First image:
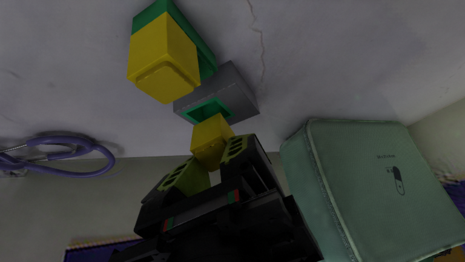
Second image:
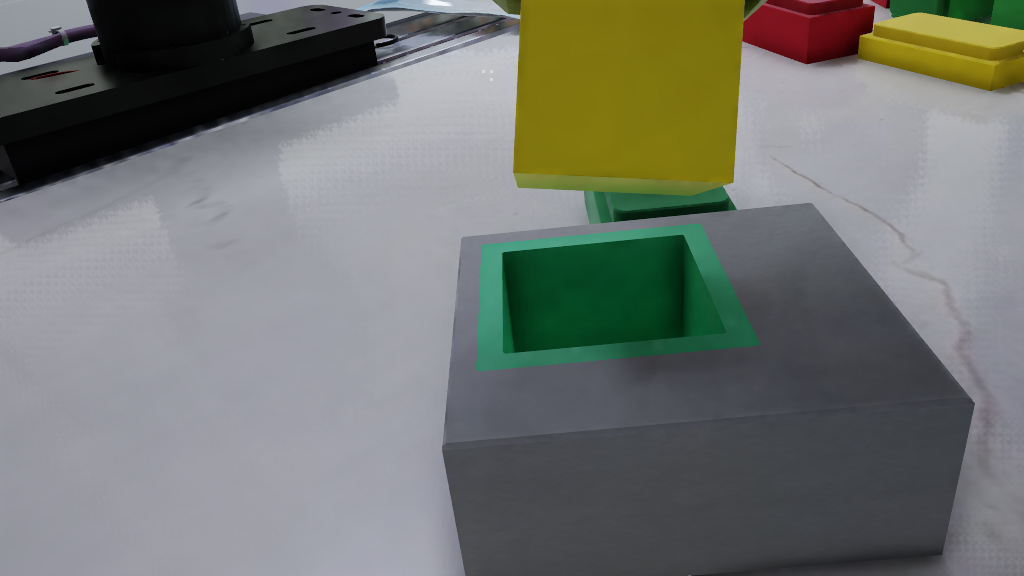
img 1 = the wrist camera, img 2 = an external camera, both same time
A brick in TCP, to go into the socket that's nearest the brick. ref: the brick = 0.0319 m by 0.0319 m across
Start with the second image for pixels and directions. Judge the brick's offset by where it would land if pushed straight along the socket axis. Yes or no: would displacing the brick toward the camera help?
No

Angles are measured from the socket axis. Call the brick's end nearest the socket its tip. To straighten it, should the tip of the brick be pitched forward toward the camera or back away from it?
The tip should be pitched back away from the camera.

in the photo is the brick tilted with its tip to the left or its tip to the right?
left

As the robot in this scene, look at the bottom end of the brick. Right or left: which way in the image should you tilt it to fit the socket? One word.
right

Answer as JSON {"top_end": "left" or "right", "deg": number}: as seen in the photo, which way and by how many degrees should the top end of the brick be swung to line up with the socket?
{"top_end": "left", "deg": 6}

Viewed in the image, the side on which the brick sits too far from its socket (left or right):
Right

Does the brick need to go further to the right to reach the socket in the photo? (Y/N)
N
